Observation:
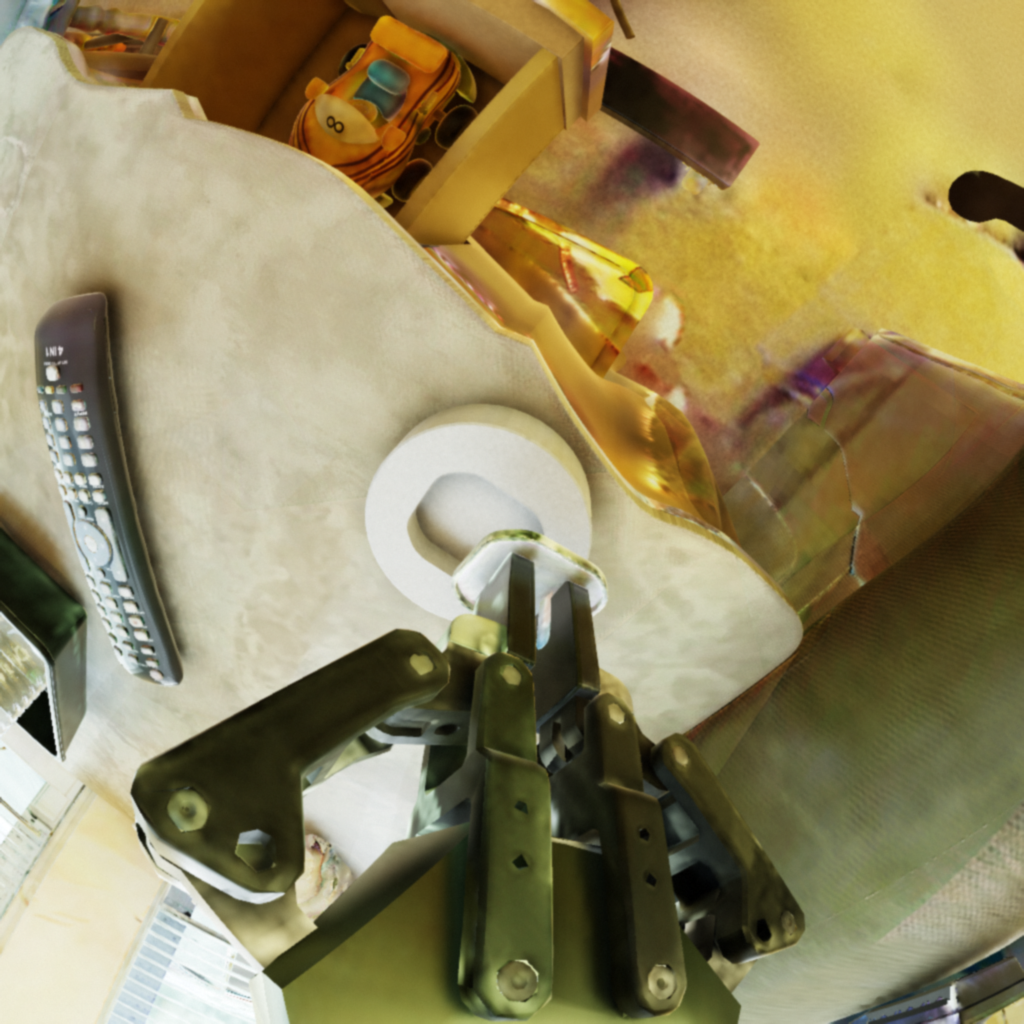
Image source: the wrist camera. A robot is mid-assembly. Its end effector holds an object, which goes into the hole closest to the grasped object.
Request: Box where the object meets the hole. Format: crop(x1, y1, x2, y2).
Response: crop(340, 330, 740, 730)
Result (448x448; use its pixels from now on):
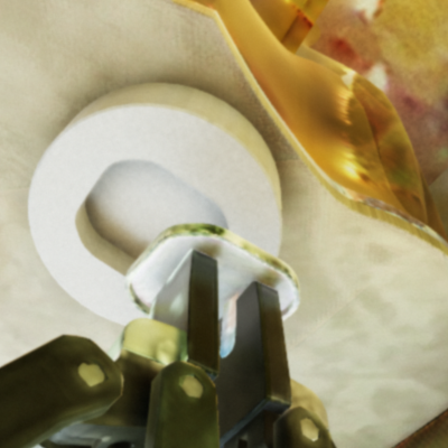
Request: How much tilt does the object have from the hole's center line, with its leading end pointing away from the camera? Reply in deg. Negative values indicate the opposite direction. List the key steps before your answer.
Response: If it were straight, the object would be seen about 34° from end-on
It's seen about 47° from end-on
Its tail end leans 47 - 34 = 13° farther from the camera, so its leading end points closer to the camera
Answer: -13
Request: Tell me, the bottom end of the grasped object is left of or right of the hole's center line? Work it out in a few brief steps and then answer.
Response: Leading end at (212, 285), hole at (150, 229)
Gap along the axis ≈ 28.5 mm
Pushed straight in, it lands at (220, 230)
Its miss has a component of 68.4 px right
Scale that way ≈ 3.4 px/mm
Offset = 68.4 / 3.4 = 20.1 mm
Answer: right
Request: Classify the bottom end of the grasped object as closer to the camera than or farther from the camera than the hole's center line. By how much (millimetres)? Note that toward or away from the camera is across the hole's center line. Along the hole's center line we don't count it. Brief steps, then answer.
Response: Leading end at (212, 285), hole at (150, 229)
Gap along the axis ≈ 28.5 mm
Pushed straight in, it lands at (220, 230)
Its miss has a component of 16.2 px closer to the camera
Scale that way ≈ 2.95 px/mm
Offset = 16.2 / 2.95 = 5.5 mm
Answer: closer, 5.5 mm
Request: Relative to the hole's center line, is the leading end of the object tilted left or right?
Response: left
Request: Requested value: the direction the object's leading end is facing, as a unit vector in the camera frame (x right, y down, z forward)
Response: [0.10, -0.63, 0.77]
